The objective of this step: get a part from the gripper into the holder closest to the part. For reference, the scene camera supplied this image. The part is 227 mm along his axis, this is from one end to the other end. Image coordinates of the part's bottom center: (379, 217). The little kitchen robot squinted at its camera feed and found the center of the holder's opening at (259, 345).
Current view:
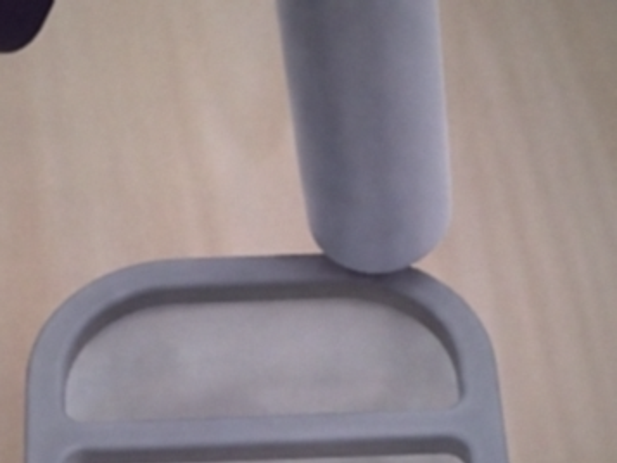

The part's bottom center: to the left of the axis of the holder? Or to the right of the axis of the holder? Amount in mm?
20 mm right

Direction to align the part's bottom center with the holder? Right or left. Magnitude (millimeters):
20 mm left

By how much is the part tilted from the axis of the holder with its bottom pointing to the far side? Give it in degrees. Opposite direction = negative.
5.1

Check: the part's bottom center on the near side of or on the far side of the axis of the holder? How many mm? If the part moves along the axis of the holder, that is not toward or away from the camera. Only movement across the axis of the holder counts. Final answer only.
24 mm to the far side
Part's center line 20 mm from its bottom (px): (371, 145)
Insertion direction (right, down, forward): [0.03, 0.63, 0.78]
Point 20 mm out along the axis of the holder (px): (258, 267)
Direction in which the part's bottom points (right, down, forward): [0.13, 0.56, 0.82]
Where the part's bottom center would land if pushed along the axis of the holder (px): (378, 237)
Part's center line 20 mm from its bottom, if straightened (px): (383, 137)
